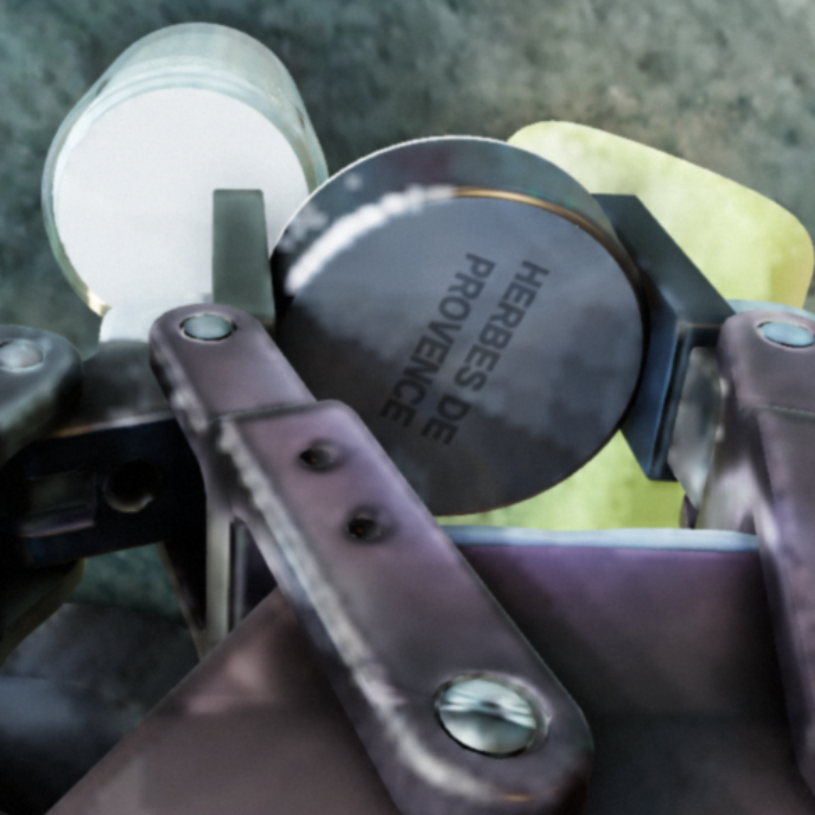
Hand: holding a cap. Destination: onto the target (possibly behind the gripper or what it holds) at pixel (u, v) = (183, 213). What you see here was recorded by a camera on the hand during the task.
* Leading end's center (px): x=438, y=302
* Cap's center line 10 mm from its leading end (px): x=451, y=343
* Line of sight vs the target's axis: 12 degrees
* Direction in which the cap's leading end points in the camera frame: [0.03, -0.44, 0.90]

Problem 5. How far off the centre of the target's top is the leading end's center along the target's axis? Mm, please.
Hard to tell when looking along the axis: roughly 18 to 37 mm. A look from the side would settle it.
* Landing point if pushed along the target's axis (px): x=408, y=252

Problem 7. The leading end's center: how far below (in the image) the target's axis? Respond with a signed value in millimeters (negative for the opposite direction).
+6

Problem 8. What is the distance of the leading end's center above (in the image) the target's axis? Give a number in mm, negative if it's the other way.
-6

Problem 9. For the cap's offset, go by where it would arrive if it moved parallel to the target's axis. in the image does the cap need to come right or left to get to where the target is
left

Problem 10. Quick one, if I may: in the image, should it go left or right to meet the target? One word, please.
left

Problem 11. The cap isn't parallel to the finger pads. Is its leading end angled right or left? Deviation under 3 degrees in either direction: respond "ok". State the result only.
ok

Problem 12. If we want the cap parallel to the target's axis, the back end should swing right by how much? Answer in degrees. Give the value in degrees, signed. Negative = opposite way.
0

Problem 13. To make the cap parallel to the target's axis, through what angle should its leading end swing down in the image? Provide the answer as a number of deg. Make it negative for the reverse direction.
+12
